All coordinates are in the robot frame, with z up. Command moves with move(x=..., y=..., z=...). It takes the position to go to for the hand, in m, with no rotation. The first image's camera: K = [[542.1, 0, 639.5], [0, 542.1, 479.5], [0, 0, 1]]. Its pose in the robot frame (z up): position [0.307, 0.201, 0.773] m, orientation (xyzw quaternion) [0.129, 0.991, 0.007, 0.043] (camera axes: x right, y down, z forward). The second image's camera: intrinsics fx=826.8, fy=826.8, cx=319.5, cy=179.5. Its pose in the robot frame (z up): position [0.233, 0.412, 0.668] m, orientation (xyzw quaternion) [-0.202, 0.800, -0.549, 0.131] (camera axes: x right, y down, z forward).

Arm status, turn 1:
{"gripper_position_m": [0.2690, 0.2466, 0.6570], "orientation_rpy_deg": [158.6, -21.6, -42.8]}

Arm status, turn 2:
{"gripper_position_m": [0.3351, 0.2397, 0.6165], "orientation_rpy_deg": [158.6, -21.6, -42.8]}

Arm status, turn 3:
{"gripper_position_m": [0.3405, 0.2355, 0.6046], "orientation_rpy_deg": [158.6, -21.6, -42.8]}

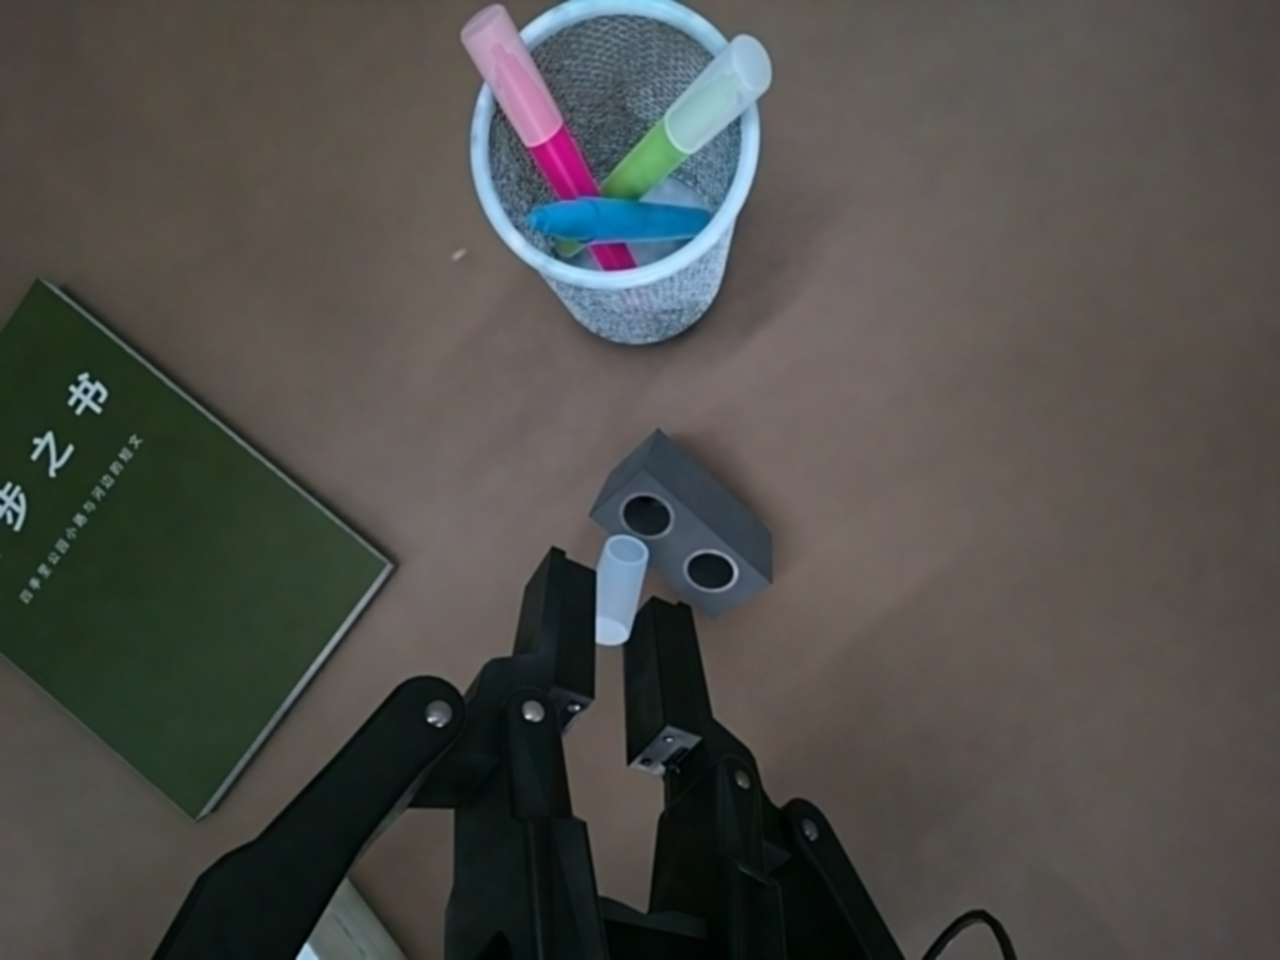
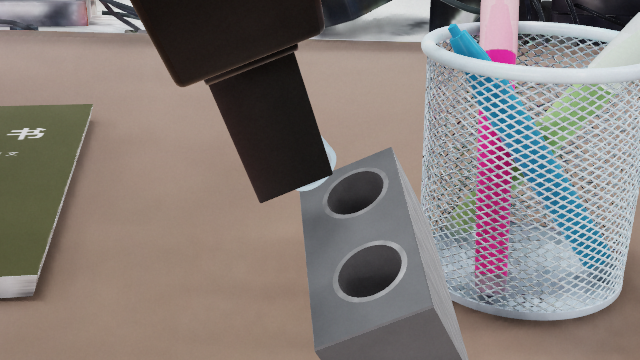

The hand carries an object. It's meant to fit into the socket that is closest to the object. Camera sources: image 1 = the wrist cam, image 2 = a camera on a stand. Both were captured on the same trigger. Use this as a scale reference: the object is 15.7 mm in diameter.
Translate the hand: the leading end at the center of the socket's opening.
move(x=0.3315, y=0.2264, z=0.5960)
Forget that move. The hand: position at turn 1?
[0.2690, 0.2466, 0.6570]
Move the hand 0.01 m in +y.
move(x=0.3405, y=0.2455, z=0.6046)
